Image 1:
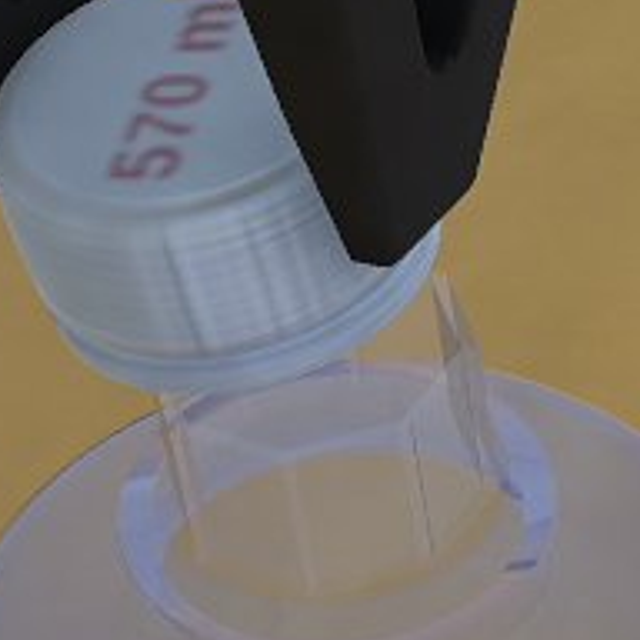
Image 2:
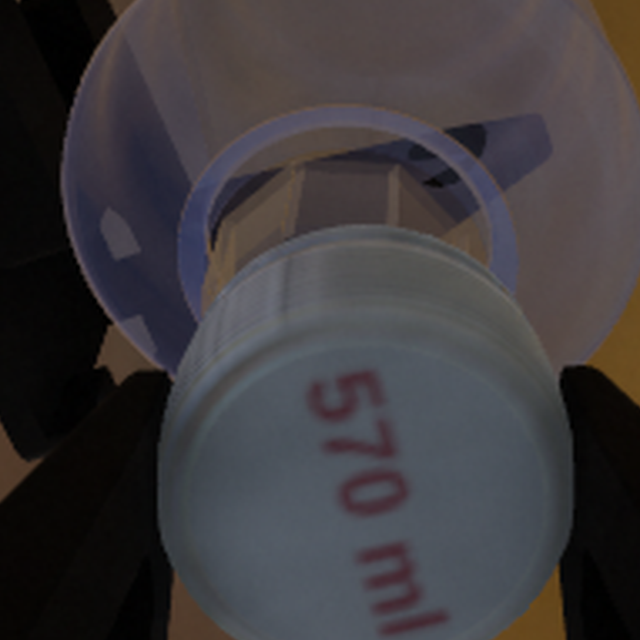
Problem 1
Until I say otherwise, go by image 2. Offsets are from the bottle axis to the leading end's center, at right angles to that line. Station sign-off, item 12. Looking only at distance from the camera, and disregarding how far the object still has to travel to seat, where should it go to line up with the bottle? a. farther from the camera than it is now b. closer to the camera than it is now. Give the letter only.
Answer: a

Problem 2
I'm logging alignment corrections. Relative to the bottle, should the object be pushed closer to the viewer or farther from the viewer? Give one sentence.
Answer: It should be pushed farther from the viewer.

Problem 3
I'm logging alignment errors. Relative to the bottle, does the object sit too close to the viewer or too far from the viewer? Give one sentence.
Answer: It sits too close to the viewer.

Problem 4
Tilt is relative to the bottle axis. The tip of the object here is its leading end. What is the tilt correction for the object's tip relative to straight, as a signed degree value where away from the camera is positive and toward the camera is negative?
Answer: -5°

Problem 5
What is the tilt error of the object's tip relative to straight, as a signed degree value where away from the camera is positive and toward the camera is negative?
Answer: +5°

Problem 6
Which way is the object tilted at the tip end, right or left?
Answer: Left

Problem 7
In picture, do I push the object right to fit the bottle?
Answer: No
